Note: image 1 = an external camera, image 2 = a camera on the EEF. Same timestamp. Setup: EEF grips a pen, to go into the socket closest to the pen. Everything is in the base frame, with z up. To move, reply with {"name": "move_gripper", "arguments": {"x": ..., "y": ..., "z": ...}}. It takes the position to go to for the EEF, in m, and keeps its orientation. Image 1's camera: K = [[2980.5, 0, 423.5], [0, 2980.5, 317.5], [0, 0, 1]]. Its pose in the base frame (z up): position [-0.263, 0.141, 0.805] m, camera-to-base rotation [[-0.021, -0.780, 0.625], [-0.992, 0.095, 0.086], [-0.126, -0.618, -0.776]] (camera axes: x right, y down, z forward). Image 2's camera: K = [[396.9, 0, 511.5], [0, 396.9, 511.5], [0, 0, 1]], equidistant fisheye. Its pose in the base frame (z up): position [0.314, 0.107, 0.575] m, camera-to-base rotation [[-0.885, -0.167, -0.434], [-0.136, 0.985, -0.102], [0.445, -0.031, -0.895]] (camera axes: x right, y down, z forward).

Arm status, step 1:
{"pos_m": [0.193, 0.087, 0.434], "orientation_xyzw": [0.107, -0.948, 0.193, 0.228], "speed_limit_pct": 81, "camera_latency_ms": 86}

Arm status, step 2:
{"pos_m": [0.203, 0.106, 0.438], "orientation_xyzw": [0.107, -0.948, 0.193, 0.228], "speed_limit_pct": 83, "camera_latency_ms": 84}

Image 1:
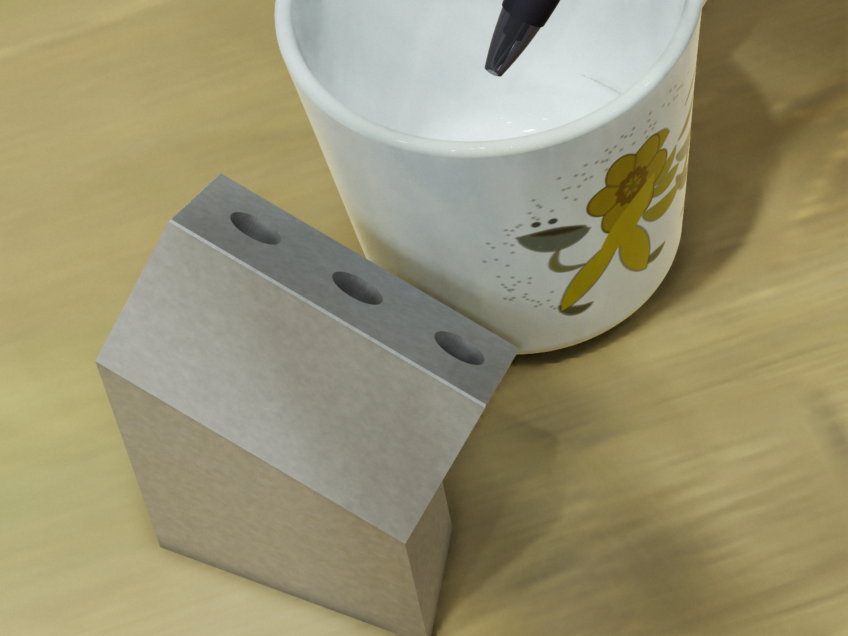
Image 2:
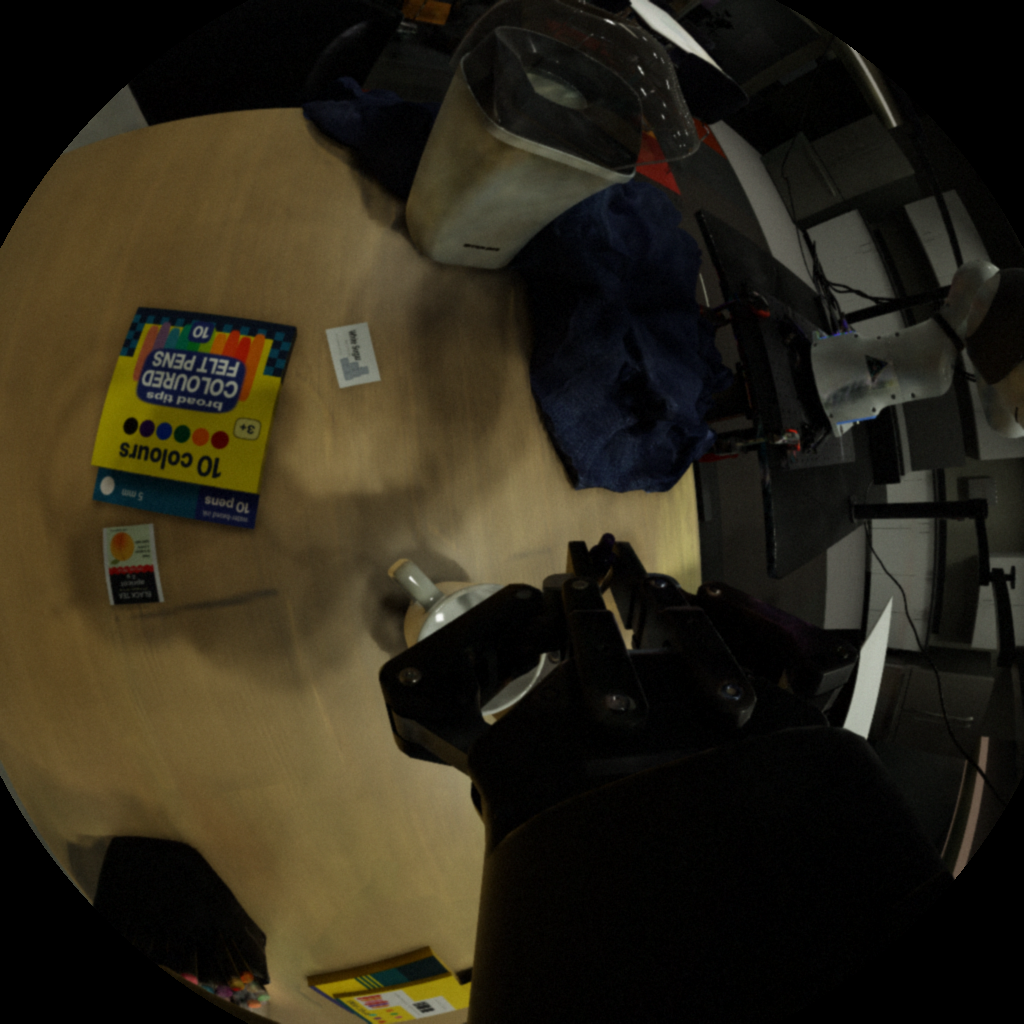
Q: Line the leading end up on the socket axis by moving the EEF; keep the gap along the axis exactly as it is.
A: {"name": "move_gripper", "arguments": {"x": 0.202, "y": 0.108, "z": 0.440}}
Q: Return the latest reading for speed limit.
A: 83%
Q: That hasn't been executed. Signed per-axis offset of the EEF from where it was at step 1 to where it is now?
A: [0.010, 0.019, 0.004]
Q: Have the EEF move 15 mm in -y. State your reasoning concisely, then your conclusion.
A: Now at [0.203, 0.106, 0.438]
Move by [0.000, -0.015, 0.000]
x: 0.203 + 0.000 = 0.203
y: 0.106 - 0.015 = 0.091
z: 0.438 + 0.000 = 0.438
Answer: {"name": "move_gripper", "arguments": {"x": 0.203, "y": 0.091, "z": 0.438}}
